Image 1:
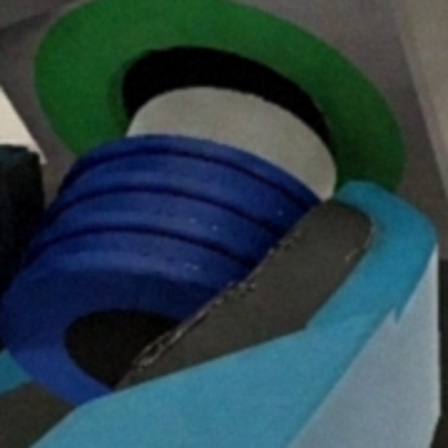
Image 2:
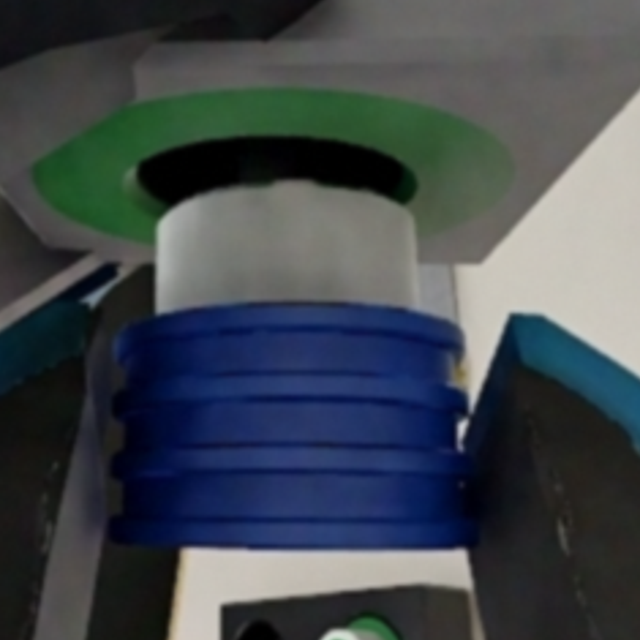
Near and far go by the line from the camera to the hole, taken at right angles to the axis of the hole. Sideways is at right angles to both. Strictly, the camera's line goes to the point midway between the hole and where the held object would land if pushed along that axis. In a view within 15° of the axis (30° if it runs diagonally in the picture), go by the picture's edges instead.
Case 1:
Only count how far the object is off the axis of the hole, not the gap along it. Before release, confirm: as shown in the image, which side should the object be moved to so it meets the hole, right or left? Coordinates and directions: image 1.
Left

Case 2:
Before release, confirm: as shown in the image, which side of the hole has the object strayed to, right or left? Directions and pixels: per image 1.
Right

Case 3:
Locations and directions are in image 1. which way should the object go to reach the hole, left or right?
left

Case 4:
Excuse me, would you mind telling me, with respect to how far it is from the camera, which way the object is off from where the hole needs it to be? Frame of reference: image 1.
Too far from the camera

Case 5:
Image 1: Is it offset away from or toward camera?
Away

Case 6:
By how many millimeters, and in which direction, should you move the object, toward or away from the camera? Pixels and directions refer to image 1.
1.6 mm toward the camera
